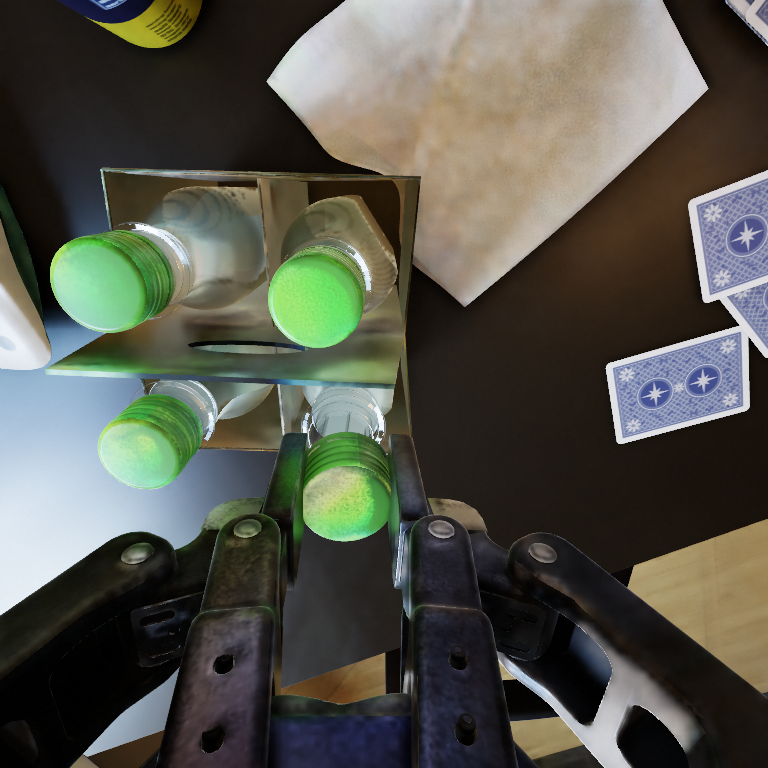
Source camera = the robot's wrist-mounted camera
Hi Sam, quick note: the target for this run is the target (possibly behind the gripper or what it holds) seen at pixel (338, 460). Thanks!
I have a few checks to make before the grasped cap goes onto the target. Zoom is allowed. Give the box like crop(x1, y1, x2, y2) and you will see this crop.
crop(280, 380, 430, 530)
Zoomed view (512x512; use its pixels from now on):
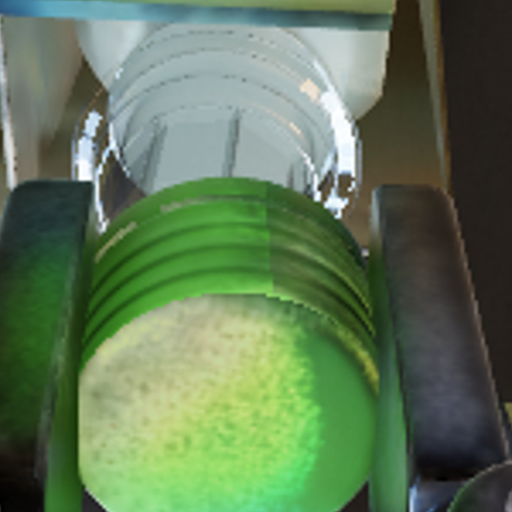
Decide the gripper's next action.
Tilt the grasped cap's tail end 5.3 degrees to the left, pivoting on its leading end. Shift the grasped cap 3 mm to the left. Then slide it straight on.
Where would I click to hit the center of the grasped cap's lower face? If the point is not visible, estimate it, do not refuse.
(225, 301)
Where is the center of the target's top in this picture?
(199, 273)
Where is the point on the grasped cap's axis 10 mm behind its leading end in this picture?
(227, 372)
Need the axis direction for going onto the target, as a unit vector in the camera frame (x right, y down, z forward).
[0.00, -0.39, 0.92]
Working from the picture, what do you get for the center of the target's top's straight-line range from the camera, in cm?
14.6 cm
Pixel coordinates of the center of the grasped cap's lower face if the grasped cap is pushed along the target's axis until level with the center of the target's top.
(229, 271)
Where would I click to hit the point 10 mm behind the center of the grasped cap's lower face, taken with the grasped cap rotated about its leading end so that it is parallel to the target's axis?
(216, 369)
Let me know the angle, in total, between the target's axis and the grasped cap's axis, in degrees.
5.3
